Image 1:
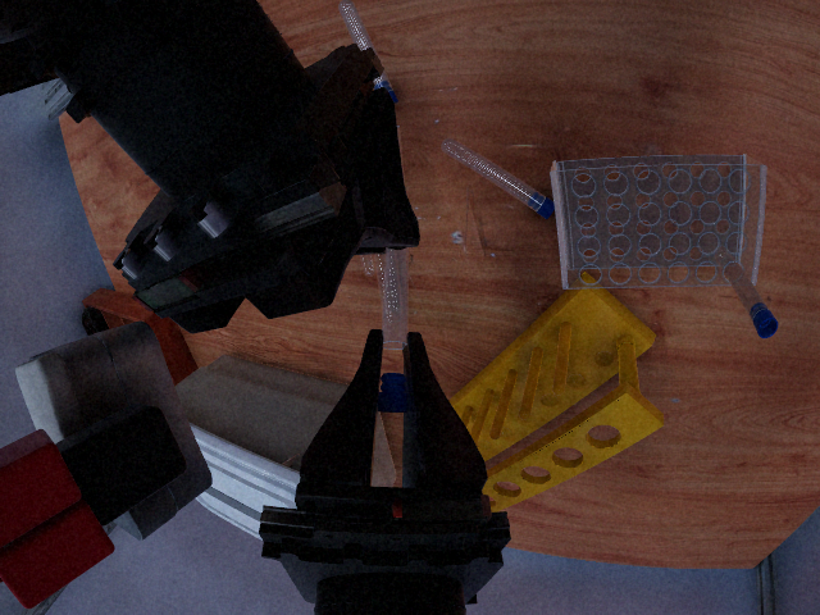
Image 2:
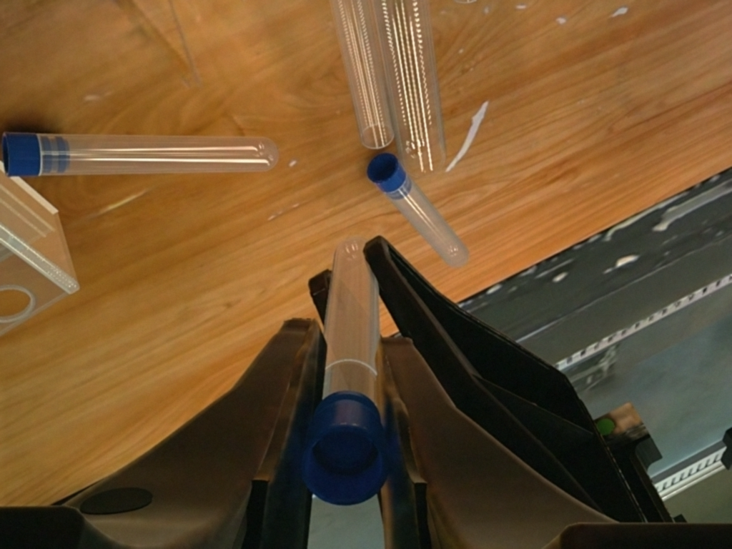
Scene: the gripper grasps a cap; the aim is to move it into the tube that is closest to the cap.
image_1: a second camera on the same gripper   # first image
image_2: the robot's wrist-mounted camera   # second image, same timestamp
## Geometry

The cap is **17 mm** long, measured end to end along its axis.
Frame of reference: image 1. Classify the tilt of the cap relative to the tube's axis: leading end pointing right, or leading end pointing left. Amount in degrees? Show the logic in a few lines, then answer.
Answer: Leading end at (393, 374)
10 mm back along its center line: (392, 396)
If it were straight, that would be at (392, 396)
The difference has a component of 0.2 px left
At about 2.29 px/mm, that's 0.2 / 2.29 = 0.1 mm
Its tail end leans asin(0.1 / 10) = 1° that way, so its leading end points right
Answer: Right, 1°
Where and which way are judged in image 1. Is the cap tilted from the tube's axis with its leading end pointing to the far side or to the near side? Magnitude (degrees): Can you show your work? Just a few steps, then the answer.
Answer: If it were straight, the cap would be seen about 77° from end-on
It's seen about 83° from end-on
Its tail end leans 83 - 77 = 6° to the far side, so its leading end points to the near side
Answer: Near side, 6°
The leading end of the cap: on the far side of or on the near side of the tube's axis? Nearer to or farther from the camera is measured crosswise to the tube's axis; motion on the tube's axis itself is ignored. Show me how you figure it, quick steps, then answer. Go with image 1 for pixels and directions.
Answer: Image 1: leading end at (393, 374), tube at (394, 345)
Image 2: leading end at (347, 417), tube at (348, 389)
Let g be the gap along the axis, d the offset away from image 1's camera, and s the offset to the right in image 1
s ≈ -0.1 mm
In image 1 it looks 12.6 mm out along the axis: 0.95 g + 0.3 d = 12.6
In image 2 it looks 4.6 mm out along the axis: 0.48 g - 0.87 d + 0.08 s = 4.6
Solving: g = 12.7 mm, d = 1.7 mm
Answer: Far side
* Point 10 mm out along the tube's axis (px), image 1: (393, 367)
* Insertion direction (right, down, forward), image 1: [0.01, -0.92, 0.39]
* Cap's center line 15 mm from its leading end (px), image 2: (344, 460)
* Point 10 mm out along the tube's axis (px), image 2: (347, 418)
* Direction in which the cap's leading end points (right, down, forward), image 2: [0.00, -0.25, 0.97]
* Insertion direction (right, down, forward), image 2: [0.01, -0.35, 0.94]
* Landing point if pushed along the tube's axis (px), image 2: (349, 381)
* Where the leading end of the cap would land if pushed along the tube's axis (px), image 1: (394, 346)
